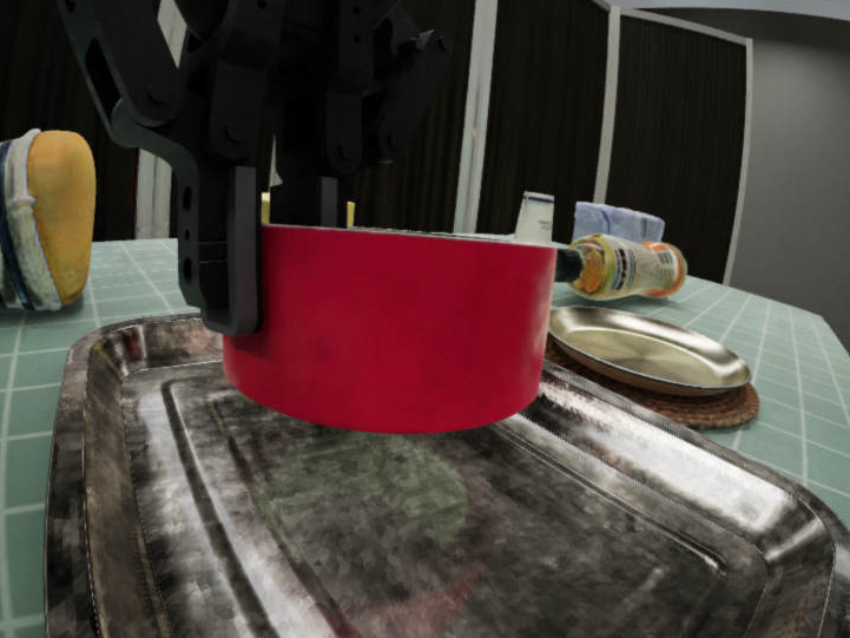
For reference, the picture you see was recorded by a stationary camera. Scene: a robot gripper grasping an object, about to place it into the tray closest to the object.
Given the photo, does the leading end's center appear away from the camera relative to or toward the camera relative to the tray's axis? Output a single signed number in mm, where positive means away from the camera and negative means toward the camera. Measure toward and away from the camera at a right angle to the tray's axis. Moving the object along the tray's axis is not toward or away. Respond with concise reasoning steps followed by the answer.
Leading end at [381, 363], tray at [399, 442]
Gap along the axis ≈ 10.9 mm
Pushed straight in, it lands at [378, 393]
Its miss has a component of 45.8 px away from the camera
Scale that way ≈ 1.61 px/mm
Offset = 45.8 / 1.61 = 28.4 mm
Answer: 28.4

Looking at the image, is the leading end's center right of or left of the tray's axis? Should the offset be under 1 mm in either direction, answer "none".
Left

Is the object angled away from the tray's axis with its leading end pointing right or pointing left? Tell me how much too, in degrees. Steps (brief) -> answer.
Leading end at [381, 363]
30 mm back along its center line: [387, 272]
If it were straight, that would be at [390, 274]
The difference has a component of 3.2 px left
At about 3.22 px/mm, that's 3.2 / 3.22 = 1.0 mm
Its rear end leans asin(1.0 / 30) = 2° that way, so its leading end points right
Answer: 2° right

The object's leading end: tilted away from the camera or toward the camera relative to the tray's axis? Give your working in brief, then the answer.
Leading end at [381, 363]
30 mm back along its center line: [387, 272]
If it were straight, that would be at [390, 274]
The difference has a component of 2.0 px away from the camera
At about 0.66 px/mm, that's 2.0 / 0.66 = 3.0 mm
Its rear end leans asin(3.0 / 30) = 6° that way, so its leading end points toward the camera
Answer: Toward

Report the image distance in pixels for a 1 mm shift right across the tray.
3.6

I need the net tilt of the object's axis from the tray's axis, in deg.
6
